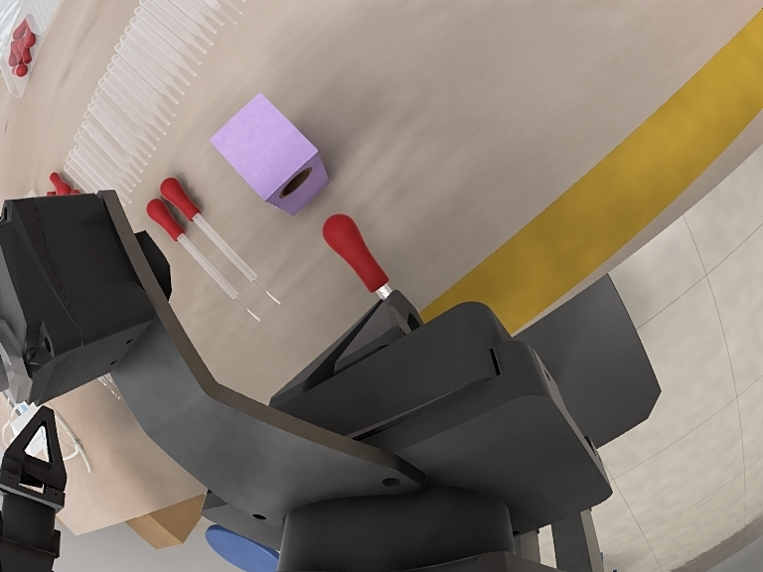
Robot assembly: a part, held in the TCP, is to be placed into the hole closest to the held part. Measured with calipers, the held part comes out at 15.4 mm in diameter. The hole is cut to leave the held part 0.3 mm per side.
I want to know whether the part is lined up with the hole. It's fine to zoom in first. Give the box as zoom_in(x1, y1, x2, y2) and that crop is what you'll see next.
zoom_in(240, 120, 430, 310)
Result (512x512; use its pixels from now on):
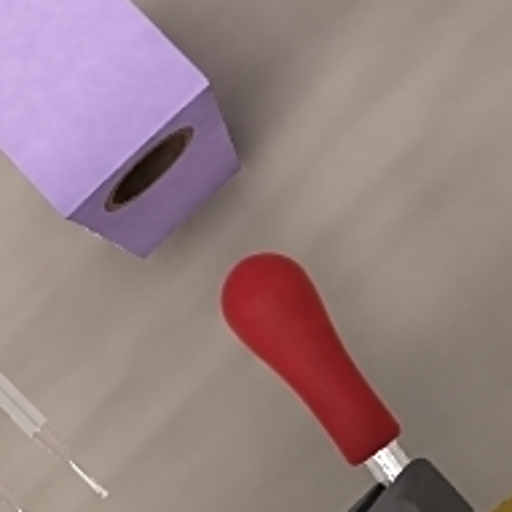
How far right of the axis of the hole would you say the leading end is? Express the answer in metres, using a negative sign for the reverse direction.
0.0003
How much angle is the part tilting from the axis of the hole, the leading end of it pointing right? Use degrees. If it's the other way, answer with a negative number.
7
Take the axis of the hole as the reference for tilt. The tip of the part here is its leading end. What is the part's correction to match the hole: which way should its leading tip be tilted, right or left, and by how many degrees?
Left, 7 degrees
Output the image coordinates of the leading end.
[239, 261]
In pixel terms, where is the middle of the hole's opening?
[149, 169]
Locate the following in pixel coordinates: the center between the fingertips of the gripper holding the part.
[423, 496]
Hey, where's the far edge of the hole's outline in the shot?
[157, 177]
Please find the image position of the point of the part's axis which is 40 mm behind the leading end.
[386, 460]
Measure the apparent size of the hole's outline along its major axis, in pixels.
100 px
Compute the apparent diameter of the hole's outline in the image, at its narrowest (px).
24 px
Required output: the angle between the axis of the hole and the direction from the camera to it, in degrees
76 deg
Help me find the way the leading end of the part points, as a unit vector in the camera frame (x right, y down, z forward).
[-0.59, -0.80, -0.12]
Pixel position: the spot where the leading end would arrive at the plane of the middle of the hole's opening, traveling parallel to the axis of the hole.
[151, 168]
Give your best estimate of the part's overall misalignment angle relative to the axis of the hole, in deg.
7 deg
